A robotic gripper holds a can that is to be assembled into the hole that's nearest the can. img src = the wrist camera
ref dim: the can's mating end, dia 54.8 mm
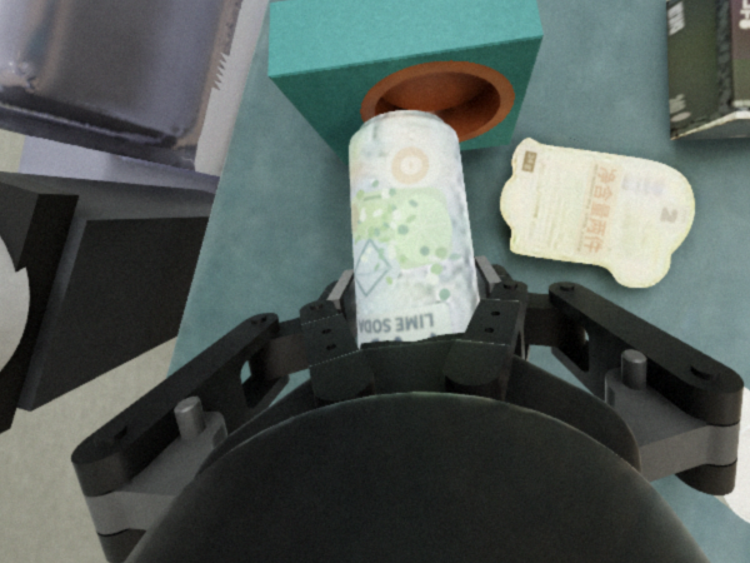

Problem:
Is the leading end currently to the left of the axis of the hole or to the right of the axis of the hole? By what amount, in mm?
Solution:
left, 18.0 mm
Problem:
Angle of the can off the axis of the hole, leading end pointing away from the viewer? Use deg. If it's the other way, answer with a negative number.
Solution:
-1
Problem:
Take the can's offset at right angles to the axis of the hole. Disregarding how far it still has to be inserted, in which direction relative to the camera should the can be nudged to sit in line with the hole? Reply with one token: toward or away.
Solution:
toward
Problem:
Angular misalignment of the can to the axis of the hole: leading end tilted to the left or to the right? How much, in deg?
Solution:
left, 1°
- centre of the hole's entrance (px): [437, 112]
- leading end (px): [403, 132]
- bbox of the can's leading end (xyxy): [358, 108, 446, 151]
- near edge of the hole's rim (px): [437, 71]
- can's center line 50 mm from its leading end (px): [411, 228]
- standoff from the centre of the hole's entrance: 3.7 mm
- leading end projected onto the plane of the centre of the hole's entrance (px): [402, 125]
